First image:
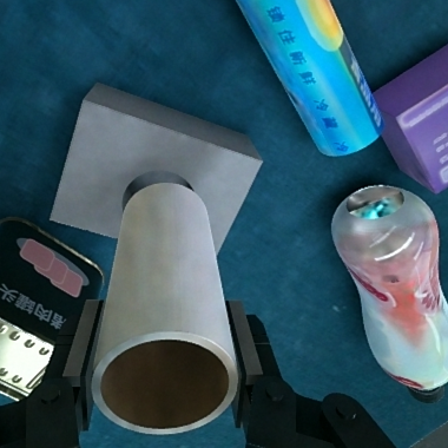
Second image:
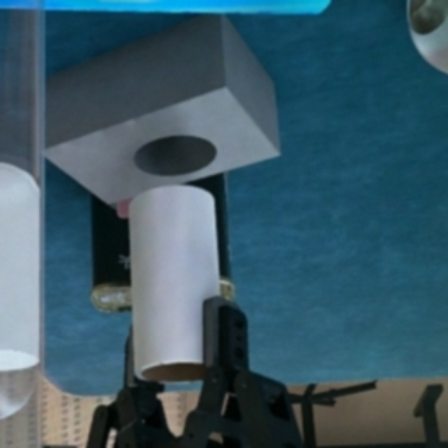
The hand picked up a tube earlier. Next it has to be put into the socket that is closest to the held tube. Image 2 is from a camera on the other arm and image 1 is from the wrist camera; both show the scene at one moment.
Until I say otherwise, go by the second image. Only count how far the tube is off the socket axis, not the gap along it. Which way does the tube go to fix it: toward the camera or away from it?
Away from the camera, 9.5 mm.
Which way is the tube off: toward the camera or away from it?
Toward the camera, 9.5 mm.
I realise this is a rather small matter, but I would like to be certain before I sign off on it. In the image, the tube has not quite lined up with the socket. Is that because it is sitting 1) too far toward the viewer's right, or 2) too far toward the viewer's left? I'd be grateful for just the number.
2
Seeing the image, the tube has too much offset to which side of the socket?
The left
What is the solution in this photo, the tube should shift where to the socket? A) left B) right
B
